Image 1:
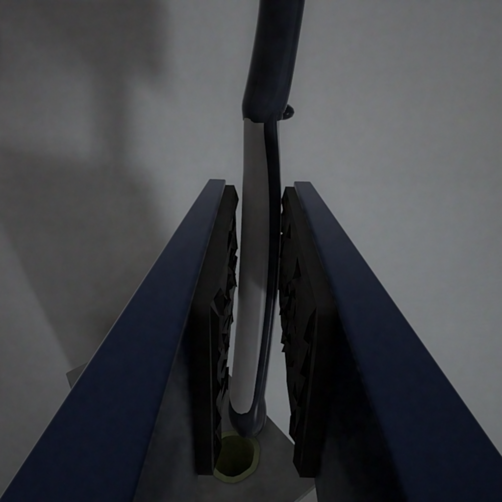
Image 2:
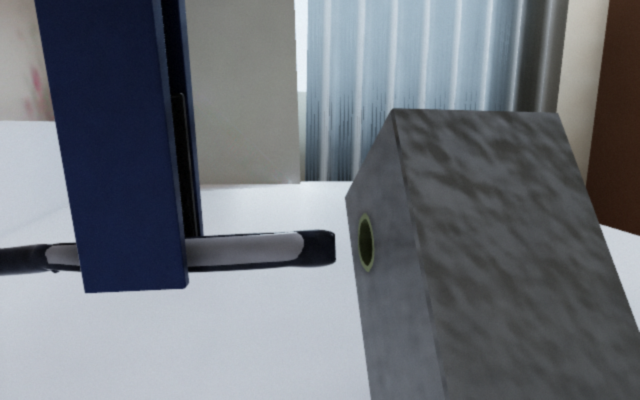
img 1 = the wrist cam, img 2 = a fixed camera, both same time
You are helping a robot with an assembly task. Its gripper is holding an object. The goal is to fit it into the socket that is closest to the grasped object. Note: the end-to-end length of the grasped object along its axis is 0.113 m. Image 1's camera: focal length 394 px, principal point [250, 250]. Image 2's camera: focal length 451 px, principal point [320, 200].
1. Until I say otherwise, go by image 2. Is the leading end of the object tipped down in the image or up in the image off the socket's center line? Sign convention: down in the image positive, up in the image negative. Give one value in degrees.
0

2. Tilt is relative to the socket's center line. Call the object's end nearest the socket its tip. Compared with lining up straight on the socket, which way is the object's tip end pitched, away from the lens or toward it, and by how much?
Toward the lens, 13°

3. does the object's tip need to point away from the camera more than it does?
yes

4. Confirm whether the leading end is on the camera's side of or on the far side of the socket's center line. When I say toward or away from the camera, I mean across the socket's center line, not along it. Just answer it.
Far side

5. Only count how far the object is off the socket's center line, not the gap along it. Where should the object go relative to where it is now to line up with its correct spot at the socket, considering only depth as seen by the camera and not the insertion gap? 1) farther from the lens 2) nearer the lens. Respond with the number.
2

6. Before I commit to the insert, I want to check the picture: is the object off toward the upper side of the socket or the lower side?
It's off toward the lower side in the picture.

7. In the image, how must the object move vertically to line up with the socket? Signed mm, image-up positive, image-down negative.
+1.1 mm
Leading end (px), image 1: [246, 427]
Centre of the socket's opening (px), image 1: [232, 454]
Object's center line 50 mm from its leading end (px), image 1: [255, 262]
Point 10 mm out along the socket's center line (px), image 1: [225, 430]
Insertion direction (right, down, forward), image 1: [0.17, 0.87, 0.46]
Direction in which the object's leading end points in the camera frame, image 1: [-0.05, 0.91, 0.41]
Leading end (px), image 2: [335, 247]
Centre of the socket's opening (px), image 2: [365, 242]
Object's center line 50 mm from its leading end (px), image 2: [159, 253]
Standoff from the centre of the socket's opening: 7.2 mm
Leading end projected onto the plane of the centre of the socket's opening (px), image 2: [359, 246]
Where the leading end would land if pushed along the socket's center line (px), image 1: [250, 444]

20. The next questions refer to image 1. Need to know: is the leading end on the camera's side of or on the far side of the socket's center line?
Far side
